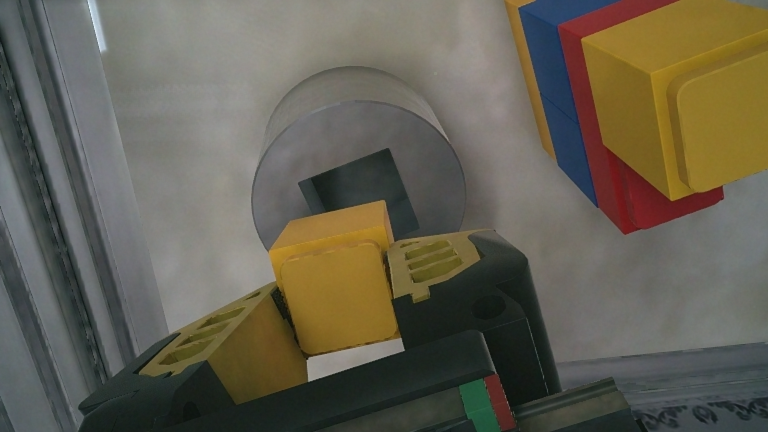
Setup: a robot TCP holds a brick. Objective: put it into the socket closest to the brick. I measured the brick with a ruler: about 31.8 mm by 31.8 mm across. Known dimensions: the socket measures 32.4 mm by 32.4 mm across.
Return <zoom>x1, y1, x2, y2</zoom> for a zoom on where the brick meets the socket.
<zoom>160, 72, 520, 432</zoom>
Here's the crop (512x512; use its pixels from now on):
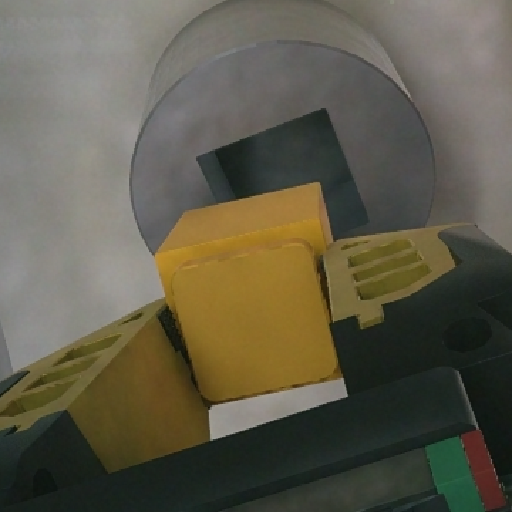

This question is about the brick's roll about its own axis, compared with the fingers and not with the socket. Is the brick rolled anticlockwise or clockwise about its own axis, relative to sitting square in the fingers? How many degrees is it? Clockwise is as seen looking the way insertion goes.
clockwise, 7°

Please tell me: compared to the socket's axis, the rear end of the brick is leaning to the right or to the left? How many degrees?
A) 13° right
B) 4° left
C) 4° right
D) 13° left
B

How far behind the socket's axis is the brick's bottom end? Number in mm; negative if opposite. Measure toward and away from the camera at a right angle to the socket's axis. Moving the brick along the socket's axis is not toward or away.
+11.5

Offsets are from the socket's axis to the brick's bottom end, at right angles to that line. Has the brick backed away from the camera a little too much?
Yes

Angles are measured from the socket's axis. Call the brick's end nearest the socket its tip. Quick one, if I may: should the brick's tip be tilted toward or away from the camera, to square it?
Toward

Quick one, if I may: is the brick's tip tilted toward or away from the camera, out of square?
Away

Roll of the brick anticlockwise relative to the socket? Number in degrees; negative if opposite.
-8

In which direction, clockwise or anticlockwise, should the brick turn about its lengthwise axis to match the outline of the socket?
anticlockwise
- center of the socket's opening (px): [285, 190]
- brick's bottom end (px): [267, 262]
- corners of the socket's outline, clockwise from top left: [195, 157], [325, 107], [370, 222], [248, 267]
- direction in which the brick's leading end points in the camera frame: [0.00, -0.20, 0.98]
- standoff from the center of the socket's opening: 13.1 mm
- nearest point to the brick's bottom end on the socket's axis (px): [288, 215]
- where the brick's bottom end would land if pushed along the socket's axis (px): [265, 235]
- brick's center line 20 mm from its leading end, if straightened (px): [271, 310]
